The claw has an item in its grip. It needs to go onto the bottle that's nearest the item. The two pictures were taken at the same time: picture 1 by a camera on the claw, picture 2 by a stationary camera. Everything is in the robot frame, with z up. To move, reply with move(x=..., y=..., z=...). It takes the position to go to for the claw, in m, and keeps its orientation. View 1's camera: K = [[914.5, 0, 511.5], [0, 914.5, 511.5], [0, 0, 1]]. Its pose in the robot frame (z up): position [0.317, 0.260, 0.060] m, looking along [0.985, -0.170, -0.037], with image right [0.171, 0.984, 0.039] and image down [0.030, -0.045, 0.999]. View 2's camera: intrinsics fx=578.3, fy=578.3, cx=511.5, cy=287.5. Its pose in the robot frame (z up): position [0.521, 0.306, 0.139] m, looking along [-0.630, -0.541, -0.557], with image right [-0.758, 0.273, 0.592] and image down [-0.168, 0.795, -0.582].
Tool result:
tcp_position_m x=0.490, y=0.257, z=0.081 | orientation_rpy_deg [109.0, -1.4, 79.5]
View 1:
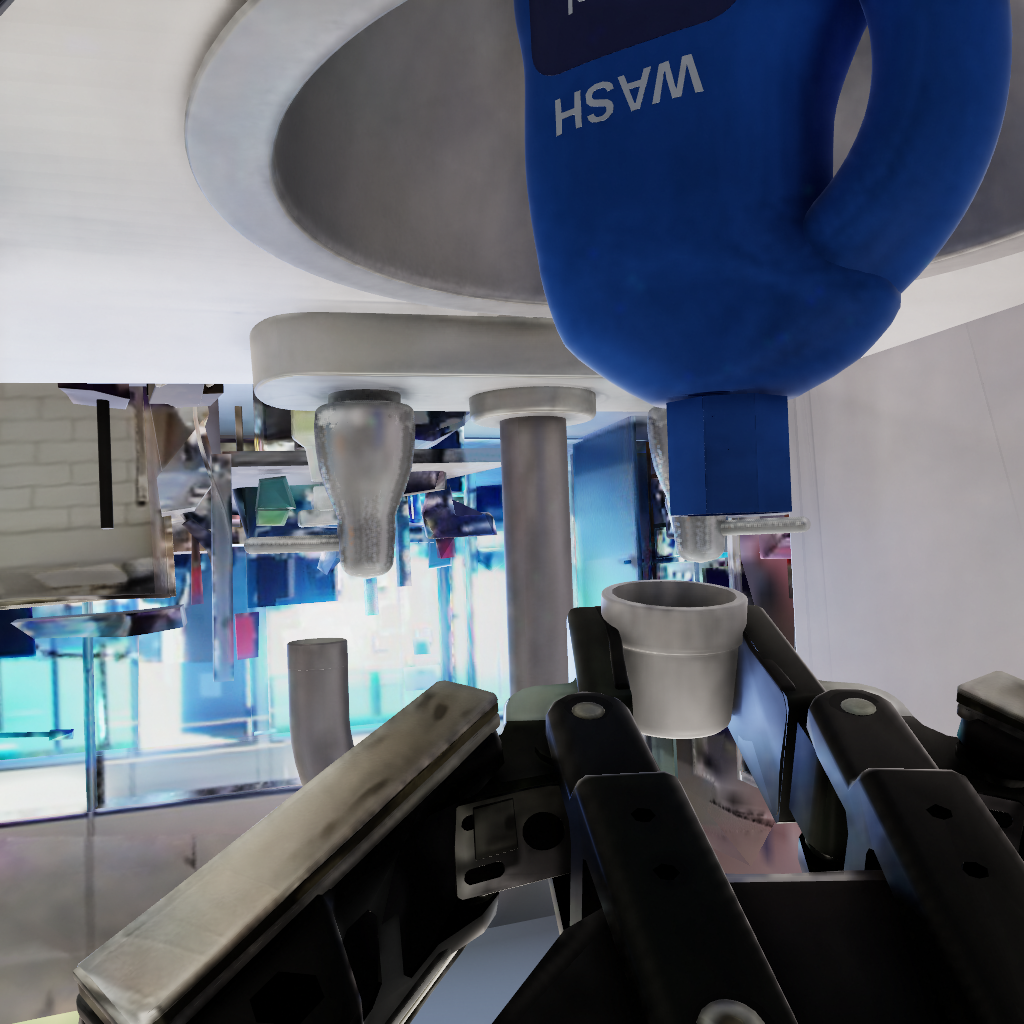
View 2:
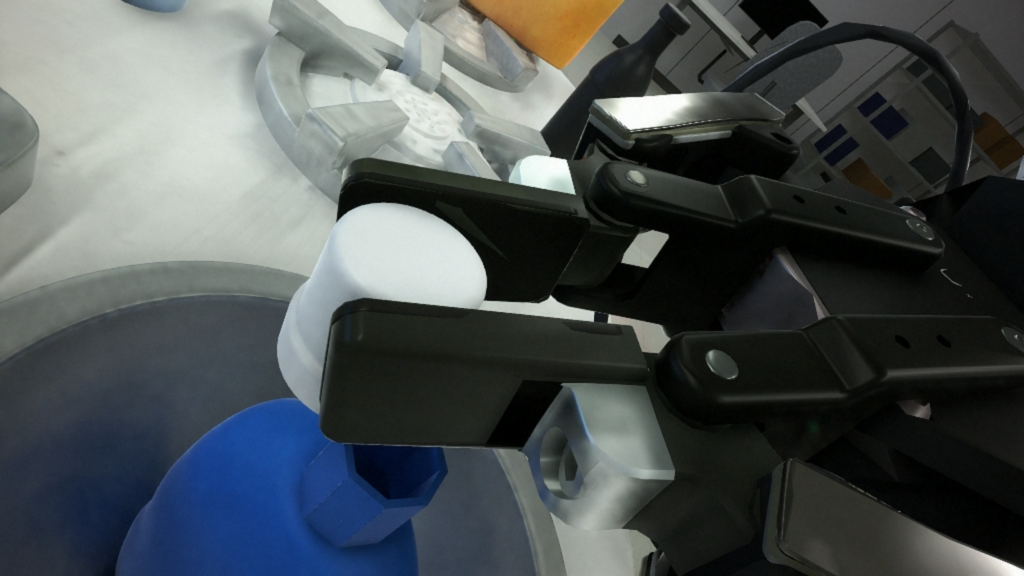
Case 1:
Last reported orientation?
[109.0, -1.4, 79.5]
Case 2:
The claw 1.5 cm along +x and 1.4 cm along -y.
move(x=0.505, y=0.243, z=0.081)
